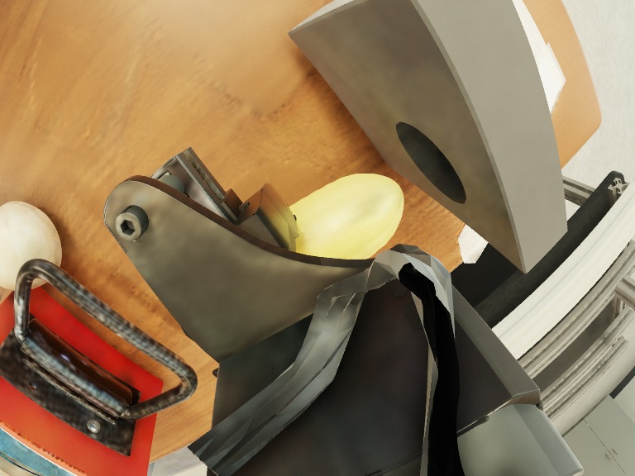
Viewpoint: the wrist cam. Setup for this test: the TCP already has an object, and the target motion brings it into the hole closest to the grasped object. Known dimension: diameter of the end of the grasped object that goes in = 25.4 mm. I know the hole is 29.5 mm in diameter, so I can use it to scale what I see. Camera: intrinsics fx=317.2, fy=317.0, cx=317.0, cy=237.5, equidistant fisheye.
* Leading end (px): (399, 186)
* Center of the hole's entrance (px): (430, 163)
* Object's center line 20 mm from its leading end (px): (349, 220)
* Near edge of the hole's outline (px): (442, 153)
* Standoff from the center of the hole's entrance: 9.1 mm
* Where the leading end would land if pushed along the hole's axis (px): (419, 169)
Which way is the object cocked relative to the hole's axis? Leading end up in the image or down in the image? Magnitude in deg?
6° down
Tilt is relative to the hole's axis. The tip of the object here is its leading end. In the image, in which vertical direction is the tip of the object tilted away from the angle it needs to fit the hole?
Down
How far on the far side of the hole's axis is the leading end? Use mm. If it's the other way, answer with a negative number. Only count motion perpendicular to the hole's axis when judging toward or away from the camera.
14.9
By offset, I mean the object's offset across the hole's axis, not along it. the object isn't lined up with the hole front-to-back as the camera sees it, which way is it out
back, away from the camera
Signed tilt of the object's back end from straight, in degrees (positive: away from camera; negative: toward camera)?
+3°
